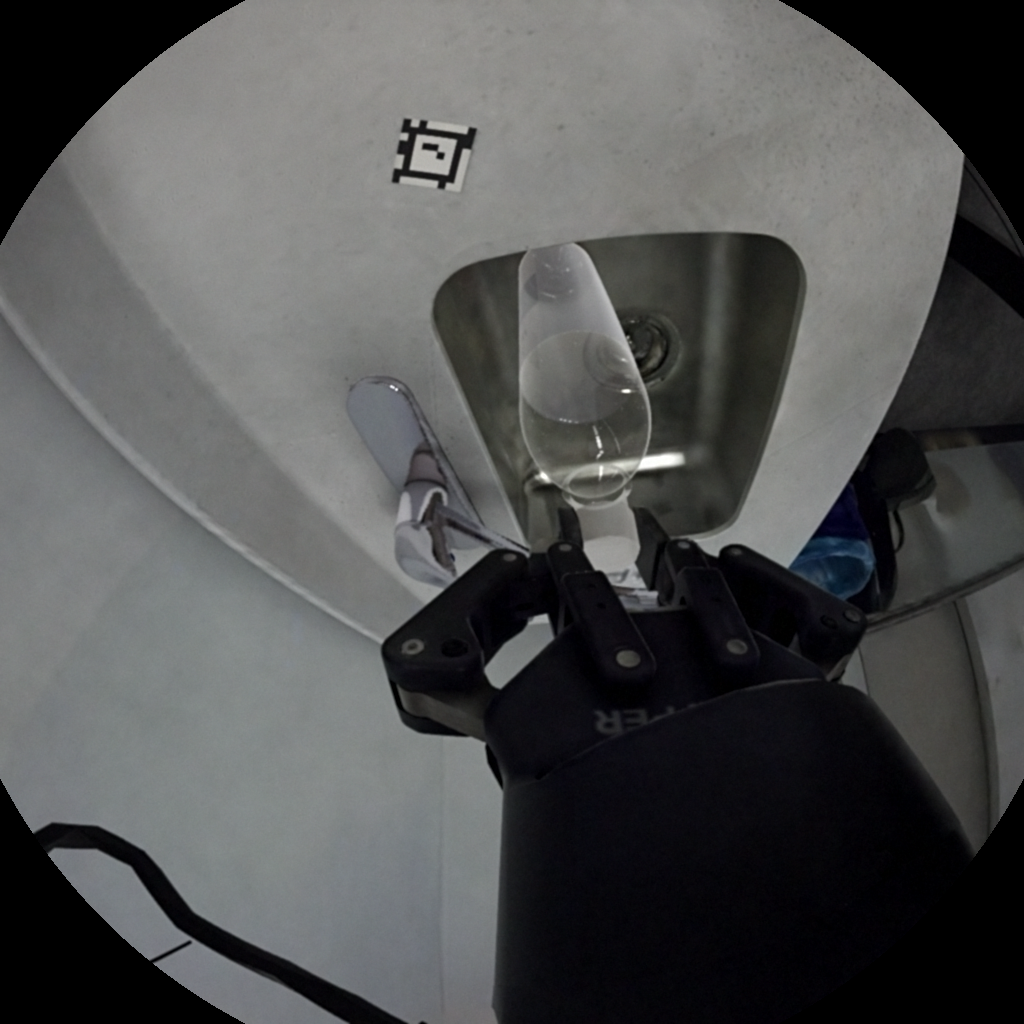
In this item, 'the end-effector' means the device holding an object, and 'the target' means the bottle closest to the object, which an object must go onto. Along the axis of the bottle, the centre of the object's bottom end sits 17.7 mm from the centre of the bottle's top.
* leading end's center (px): (601, 522)
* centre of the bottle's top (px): (597, 490)
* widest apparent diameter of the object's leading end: 67 px
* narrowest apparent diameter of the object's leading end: 39 px
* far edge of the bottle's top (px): (600, 510)
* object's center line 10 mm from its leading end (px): (603, 541)
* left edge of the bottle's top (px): (562, 495)
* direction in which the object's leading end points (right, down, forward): [0.02, -0.79, 0.62]
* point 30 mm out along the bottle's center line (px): (605, 547)
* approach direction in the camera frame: [0.01, -0.83, 0.56]
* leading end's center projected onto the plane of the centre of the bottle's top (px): (596, 490)
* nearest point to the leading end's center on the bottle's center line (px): (601, 522)
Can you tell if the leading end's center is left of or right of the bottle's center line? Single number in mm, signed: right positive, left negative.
0
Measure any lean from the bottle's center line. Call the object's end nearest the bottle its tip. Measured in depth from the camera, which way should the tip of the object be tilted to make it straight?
Toward the camera
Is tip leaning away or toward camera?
away
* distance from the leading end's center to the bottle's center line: 0 mm
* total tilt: 4°
